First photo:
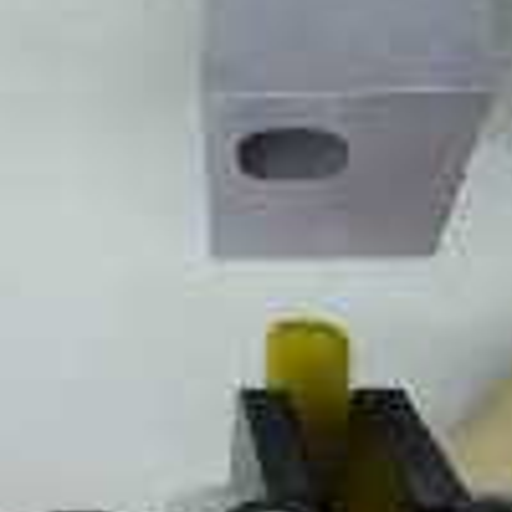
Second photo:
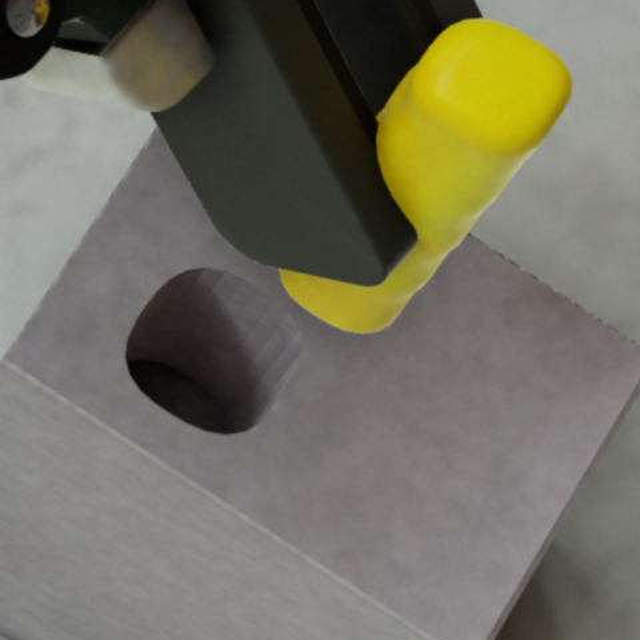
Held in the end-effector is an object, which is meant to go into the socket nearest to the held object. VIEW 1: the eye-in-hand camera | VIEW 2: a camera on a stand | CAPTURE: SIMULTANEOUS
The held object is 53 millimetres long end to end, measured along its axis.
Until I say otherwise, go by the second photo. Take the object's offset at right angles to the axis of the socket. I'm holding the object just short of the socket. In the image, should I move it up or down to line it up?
up
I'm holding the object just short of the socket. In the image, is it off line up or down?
down
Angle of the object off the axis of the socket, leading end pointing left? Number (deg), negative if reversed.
0
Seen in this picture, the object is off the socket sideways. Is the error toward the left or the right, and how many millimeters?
Toward the right, 6.1 mm
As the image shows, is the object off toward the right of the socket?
Yes
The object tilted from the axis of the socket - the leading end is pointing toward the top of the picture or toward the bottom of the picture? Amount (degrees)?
up, 1°
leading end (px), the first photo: (307, 328)
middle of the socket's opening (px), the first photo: (291, 156)
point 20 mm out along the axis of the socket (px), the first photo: (293, 277)
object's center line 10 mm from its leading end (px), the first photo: (306, 392)
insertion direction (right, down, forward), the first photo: [0.07, -0.93, 0.35]
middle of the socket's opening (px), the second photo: (215, 351)
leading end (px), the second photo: (345, 275)
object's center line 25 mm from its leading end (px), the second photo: (415, 184)
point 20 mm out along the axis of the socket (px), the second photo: (267, 281)
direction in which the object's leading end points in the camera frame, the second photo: [-0.30, 0.37, 0.88]
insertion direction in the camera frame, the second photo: [-0.31, 0.38, 0.87]
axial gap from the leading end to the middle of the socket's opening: 25.9 mm
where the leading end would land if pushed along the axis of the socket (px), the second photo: (275, 366)
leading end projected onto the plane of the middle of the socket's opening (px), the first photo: (304, 174)
